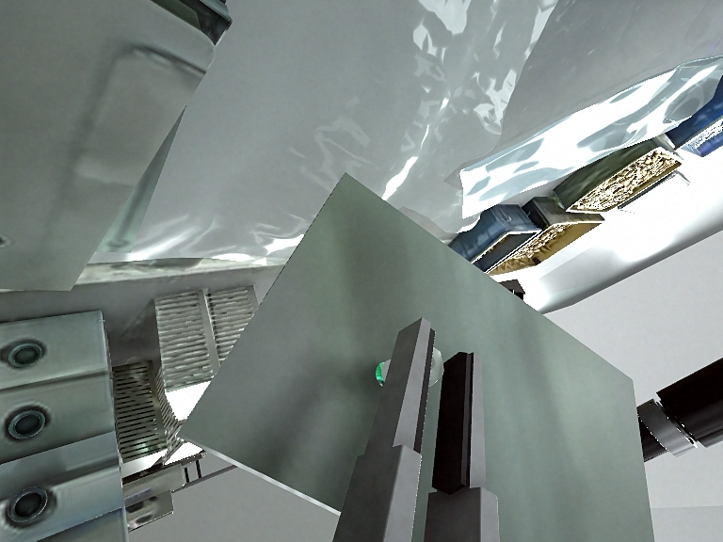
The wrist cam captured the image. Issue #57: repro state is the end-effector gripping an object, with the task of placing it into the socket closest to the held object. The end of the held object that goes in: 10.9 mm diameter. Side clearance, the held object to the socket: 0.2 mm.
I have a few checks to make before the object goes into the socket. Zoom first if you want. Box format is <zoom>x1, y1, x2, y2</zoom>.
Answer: <zoom>340, 330, 440, 430</zoom>
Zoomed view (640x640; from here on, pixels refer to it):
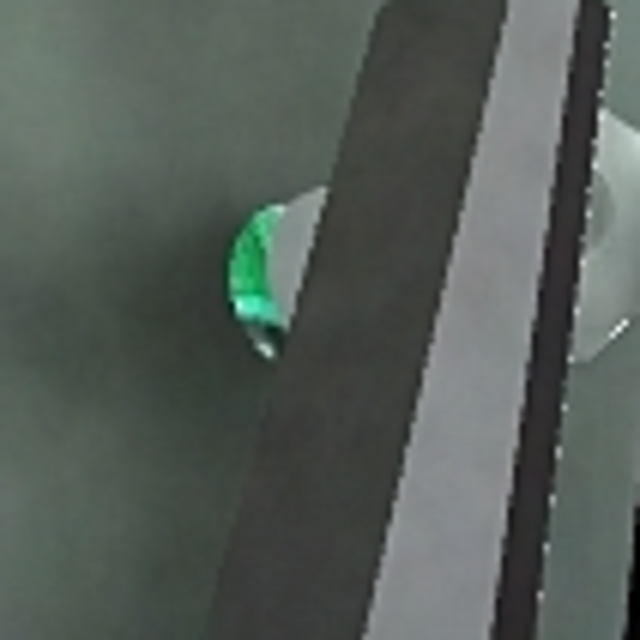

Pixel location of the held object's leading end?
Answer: (329, 275)

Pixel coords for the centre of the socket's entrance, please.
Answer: (302, 287)

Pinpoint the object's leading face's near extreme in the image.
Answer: (265, 300)

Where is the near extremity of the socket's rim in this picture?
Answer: (236, 312)

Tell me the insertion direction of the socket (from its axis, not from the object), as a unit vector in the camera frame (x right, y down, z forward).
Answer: [-0.48, 0.42, 0.77]

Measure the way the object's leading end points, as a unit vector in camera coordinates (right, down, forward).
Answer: [-0.52, 0.38, 0.77]

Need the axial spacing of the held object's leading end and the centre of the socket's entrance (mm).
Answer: 3.4

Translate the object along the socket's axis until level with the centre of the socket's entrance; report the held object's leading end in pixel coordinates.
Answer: (302, 286)
